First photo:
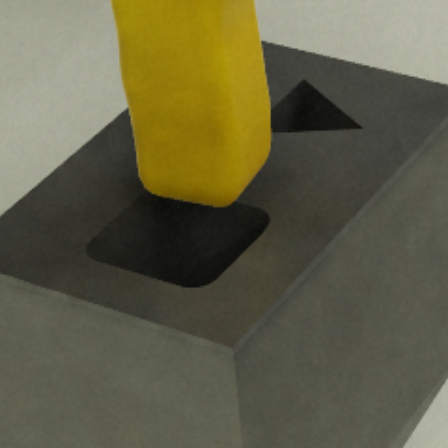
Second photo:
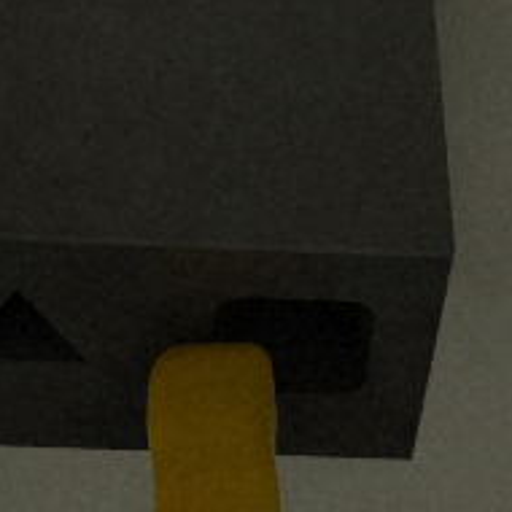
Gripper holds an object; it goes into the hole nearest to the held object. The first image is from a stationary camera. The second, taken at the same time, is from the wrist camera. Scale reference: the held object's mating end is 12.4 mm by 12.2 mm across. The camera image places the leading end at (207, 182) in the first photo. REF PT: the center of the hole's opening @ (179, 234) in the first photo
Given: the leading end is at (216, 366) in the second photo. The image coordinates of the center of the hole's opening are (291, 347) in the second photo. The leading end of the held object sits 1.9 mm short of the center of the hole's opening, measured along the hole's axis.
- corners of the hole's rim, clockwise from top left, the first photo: (75, 254), (156, 179), (280, 214), (202, 293)
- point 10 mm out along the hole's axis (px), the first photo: (170, 154)
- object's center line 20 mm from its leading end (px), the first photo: (187, 21)
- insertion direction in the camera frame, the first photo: [0.07, 0.86, 0.51]
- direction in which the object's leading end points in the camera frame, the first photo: [0.08, 0.85, 0.52]
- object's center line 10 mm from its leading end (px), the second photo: (215, 459)
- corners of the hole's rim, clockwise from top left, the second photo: (215, 295), (378, 302), (362, 395), (208, 390)
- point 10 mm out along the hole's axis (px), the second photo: (291, 438)
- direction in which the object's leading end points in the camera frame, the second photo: [-0.02, -0.67, 0.74]
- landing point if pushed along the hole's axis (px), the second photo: (217, 349)
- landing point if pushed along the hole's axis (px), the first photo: (208, 197)
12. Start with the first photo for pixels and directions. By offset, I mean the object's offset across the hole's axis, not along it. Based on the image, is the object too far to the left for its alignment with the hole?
No
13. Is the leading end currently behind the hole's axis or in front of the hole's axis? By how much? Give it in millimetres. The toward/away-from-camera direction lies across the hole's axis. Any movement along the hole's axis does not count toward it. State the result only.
behind, 6 mm
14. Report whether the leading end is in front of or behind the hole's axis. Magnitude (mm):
behind, 6 mm
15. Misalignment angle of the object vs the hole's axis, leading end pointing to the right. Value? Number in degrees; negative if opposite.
1
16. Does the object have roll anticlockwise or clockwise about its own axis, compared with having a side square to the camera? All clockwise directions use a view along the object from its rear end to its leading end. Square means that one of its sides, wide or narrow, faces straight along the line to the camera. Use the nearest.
clockwise
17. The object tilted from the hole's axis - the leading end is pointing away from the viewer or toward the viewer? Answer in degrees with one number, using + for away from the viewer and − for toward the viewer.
0
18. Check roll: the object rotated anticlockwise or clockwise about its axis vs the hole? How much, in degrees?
anticlockwise, 7°
